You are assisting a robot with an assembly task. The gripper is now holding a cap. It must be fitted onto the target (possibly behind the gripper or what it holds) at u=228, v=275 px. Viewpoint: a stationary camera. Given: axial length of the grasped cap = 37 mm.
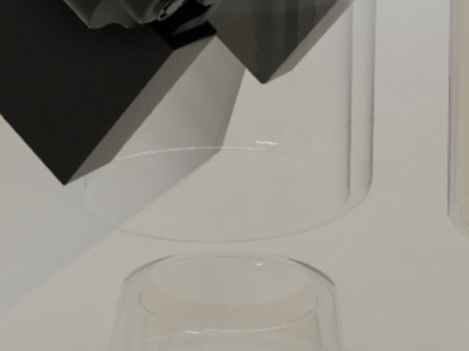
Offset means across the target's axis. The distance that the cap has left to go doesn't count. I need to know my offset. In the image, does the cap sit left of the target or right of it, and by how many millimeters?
Left of it, 1.4 mm
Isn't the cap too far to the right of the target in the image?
No
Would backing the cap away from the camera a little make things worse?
No
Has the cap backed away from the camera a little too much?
No
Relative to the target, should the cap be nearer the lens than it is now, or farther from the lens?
Farther
